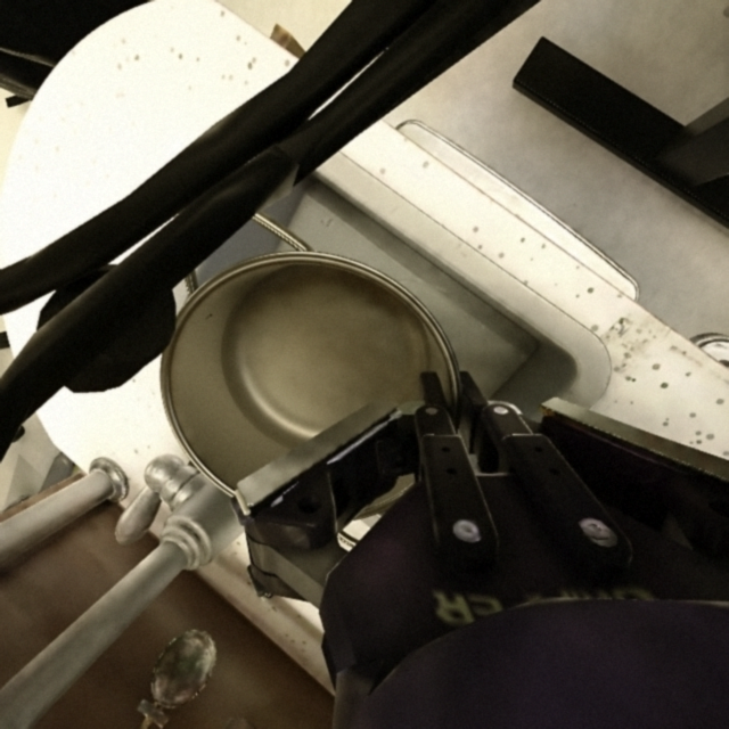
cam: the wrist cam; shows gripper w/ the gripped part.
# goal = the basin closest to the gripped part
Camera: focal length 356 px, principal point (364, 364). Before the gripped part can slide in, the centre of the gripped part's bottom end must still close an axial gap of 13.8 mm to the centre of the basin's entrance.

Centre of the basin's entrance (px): (340, 353)
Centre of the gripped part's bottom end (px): (329, 359)
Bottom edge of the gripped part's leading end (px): (332, 434)
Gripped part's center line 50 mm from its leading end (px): (313, 396)
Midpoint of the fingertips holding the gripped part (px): (443, 388)
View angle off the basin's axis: 25.9°
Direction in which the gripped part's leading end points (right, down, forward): [0.06, -0.36, 0.93]
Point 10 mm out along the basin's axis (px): (334, 357)
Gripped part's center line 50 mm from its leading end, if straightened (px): (287, 386)
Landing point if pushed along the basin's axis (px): (338, 353)
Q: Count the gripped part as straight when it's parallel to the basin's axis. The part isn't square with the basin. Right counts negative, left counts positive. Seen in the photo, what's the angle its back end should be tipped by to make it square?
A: 14.4°
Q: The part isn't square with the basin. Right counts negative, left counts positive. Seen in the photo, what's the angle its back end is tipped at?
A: -14.4°
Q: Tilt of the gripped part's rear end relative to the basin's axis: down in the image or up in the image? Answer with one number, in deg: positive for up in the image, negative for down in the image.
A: -5.0
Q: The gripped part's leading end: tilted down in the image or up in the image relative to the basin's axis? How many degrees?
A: Up, 5.0°
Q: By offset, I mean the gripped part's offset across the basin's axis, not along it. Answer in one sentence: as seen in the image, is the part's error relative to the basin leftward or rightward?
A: Its error is leftward.
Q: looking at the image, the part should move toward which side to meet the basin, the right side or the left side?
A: the right side
